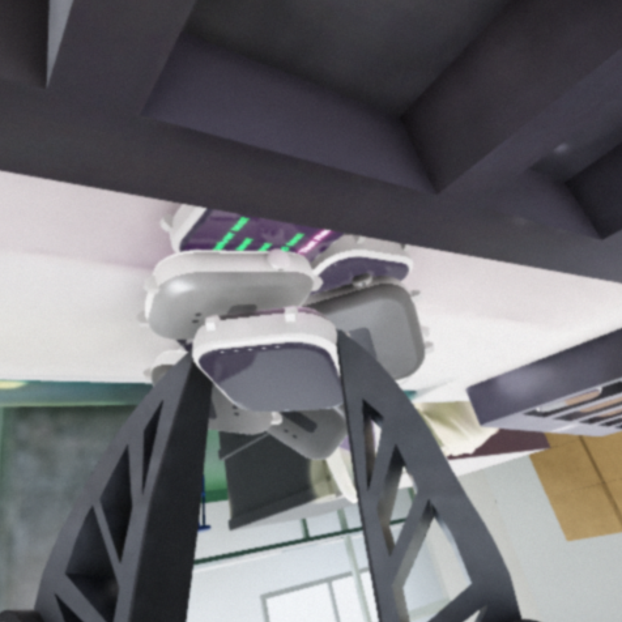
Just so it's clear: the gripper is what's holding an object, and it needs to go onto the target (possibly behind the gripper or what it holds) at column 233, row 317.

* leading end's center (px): [278, 343]
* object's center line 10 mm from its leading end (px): [277, 377]
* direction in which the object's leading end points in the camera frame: [0.05, -0.81, 0.59]
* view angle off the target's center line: 65°
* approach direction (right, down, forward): [-0.19, -0.84, 0.51]
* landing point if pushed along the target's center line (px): [271, 313]
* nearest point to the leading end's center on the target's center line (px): [238, 348]
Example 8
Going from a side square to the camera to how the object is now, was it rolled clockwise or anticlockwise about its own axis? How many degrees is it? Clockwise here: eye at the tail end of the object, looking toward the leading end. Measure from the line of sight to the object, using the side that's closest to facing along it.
17° anticlockwise
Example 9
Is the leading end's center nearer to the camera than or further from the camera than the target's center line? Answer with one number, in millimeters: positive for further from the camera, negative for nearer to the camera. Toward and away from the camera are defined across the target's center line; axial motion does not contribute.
2.7
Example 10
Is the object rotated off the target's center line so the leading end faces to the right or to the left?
right
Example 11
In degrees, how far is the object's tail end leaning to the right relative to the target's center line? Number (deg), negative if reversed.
-14
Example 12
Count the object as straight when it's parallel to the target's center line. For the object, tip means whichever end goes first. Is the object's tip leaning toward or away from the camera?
It's leaning away from the camera.
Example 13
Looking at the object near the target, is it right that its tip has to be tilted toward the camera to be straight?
Yes
